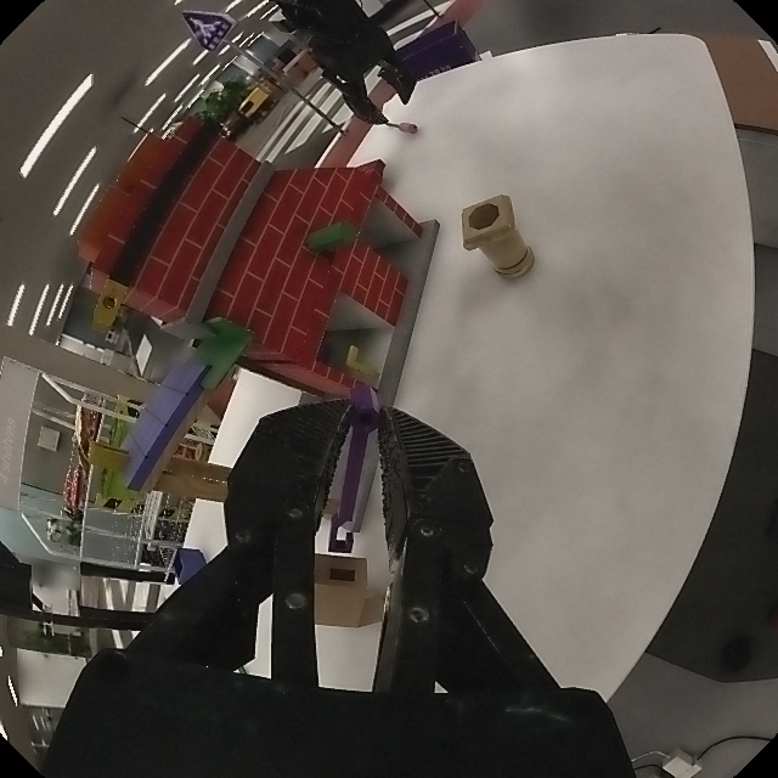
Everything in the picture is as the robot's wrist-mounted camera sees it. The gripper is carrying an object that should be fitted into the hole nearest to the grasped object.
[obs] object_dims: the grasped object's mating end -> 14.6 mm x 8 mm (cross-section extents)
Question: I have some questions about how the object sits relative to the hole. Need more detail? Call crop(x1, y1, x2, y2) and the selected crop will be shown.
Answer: crop(250, 460, 380, 590)
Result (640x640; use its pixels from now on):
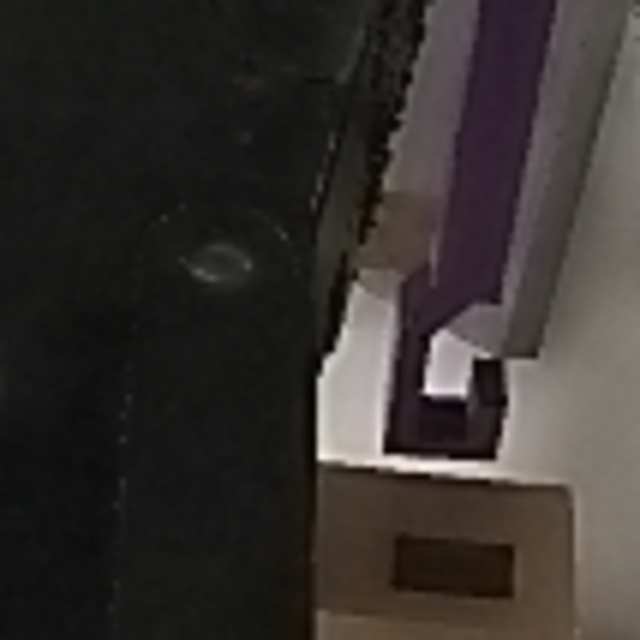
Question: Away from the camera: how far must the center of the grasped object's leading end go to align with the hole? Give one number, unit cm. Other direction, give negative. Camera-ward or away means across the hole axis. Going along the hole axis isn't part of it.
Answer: -1.06
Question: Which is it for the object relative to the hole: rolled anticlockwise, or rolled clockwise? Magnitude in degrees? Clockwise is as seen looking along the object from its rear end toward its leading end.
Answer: Anticlockwise, 4.1°
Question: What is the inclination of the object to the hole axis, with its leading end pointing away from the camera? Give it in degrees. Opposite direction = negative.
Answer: 1.5
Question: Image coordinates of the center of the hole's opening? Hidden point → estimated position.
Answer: (453, 567)
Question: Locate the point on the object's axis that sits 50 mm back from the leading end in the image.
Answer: (485, 159)
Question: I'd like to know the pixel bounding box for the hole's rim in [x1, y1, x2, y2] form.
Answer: [390, 533, 514, 600]
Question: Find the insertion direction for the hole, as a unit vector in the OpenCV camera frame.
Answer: [-0.18, 0.90, 0.39]
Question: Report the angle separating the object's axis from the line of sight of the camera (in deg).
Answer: 39.1°
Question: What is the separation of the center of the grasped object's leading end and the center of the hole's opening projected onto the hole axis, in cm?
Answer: 1.40 cm
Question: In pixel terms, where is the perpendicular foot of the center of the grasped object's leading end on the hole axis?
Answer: (464, 504)
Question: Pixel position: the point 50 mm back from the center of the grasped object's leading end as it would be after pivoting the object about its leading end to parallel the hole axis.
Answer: (481, 151)
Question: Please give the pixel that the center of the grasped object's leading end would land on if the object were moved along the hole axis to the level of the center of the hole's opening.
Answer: (429, 501)
